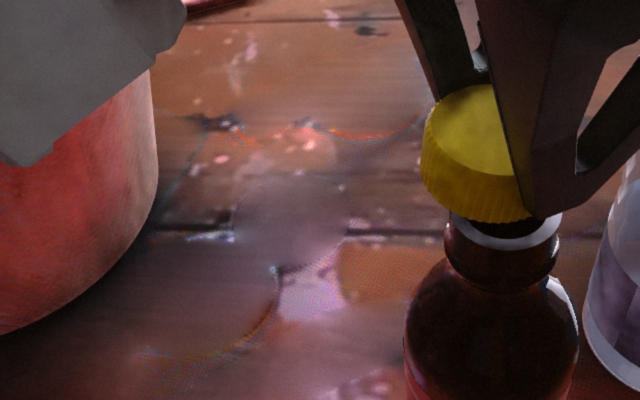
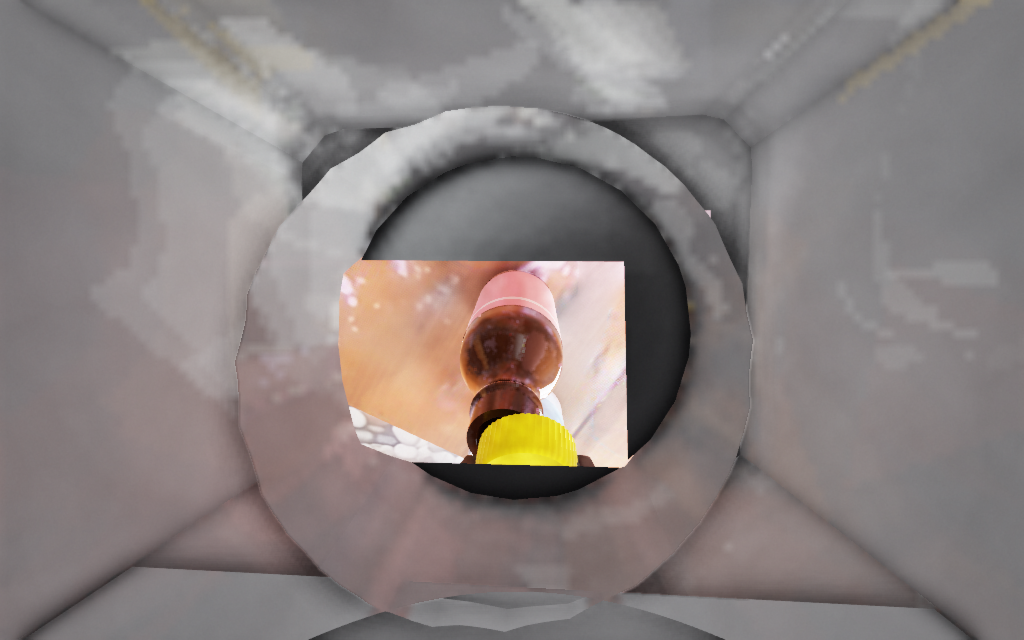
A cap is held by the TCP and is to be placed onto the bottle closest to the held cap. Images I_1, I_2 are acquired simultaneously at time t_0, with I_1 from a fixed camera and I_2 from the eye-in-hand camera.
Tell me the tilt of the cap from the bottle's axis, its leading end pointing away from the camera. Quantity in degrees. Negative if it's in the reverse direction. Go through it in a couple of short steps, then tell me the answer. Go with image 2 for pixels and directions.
Leading end at (527, 449)
10 mm back along its center line: (526, 476)
If it were straight, that would be at (527, 474)
The difference has a component of 2.6 px away from the camera
At about 2.57 px/mm, that's 2.6 / 2.57 = 1.0 mm
Its back end leans asin(1.0 / 10) = 6° that way, so its leading end points toward the camera
=> -6
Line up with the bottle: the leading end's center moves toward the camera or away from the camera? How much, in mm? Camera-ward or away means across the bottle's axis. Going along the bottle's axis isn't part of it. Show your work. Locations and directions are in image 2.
Image 2: leading end at (527, 449), bottle at (504, 440)
Image 1: leading end at (487, 171), bottle at (504, 206)
Let g be the gap along the axis, d the offset away from image 2's camera, and s the offset to the right in image 2
s ≈ 7.6 mm
In image 2 it looks 2.3 mm out along the axis: 0.66 g + 0.75 d - 0.03 s = 2.3
In image 1 it looks -4.7 mm across the axis (right is positive): 0.81 d - 0.58 s = -4.7
Solving: g = 4.2 mm, d = -0.4 mm
=> 0.4 mm away
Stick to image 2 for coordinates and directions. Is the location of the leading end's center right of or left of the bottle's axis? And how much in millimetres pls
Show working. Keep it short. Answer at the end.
Leading end at (527, 449), bottle at (504, 440)
Gap along the axis ≈ 4.4 mm
Pushed straight on, it lands at (527, 440)
Its miss has a component of 23.0 px right
Scale that way ≈ 3.01 px/mm
Offset = 23.0 / 3.01 = 7.6 mm
=> 7.6 mm right
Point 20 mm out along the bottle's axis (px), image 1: (512, 144)
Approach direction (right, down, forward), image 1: [0.12, 0.64, 0.76]
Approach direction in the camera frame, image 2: [0.04, -0.38, 0.92]
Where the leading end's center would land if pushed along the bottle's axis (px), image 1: (486, 184)
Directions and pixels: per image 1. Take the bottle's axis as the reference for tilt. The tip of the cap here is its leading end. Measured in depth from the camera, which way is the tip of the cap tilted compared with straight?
Toward the camera
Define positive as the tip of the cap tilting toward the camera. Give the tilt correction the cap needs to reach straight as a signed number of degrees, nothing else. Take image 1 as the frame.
-2
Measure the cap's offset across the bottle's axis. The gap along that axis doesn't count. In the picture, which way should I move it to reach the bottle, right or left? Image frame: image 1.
right
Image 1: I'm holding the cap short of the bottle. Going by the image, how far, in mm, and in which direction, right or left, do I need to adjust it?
4.6 mm, right
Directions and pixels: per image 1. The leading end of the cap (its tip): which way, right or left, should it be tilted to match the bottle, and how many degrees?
Right, 5°
